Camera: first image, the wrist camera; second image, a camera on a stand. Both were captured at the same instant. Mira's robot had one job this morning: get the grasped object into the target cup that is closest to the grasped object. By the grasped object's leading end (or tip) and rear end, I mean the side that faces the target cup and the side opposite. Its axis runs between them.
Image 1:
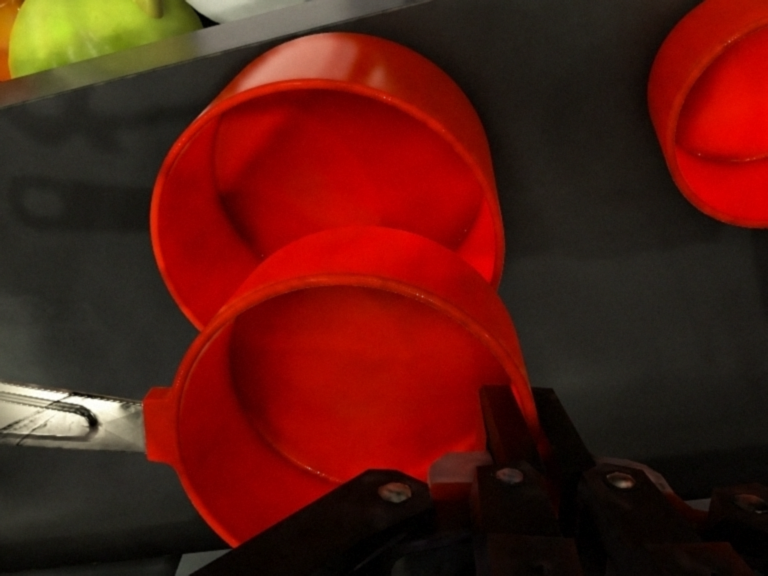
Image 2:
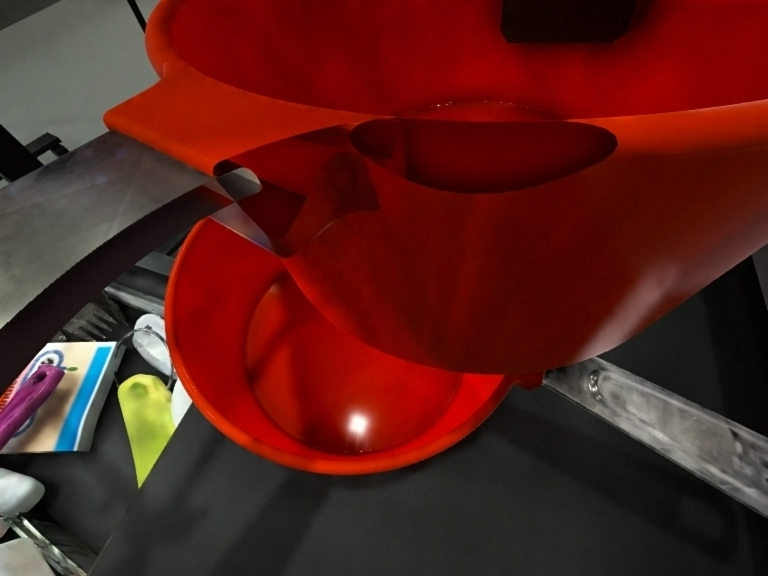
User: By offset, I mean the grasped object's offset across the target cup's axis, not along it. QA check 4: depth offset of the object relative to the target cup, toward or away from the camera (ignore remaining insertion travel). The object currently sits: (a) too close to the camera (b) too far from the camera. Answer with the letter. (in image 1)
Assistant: b

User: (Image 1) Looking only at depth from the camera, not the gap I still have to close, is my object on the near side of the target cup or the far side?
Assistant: It's on the far side.

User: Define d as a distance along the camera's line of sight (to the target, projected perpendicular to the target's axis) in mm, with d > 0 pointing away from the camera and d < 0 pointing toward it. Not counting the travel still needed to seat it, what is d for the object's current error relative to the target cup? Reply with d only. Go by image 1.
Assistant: 13.4

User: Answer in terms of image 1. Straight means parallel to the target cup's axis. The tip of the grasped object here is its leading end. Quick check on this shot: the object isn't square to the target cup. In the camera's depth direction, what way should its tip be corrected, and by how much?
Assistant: Toward the camera, 10°

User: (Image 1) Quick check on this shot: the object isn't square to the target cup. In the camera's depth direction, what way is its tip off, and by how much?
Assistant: Away from the camera, 10°

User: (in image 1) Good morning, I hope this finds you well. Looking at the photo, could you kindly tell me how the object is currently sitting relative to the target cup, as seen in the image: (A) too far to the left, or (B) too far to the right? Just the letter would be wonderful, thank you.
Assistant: B

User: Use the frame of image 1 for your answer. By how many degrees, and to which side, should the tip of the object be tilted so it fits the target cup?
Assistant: 3° to the left

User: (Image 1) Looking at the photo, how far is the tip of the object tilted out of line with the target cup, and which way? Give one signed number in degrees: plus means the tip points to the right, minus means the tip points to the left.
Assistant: 3°

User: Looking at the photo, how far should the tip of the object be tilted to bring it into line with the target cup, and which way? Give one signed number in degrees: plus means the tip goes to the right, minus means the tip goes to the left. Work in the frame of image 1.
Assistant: -3°
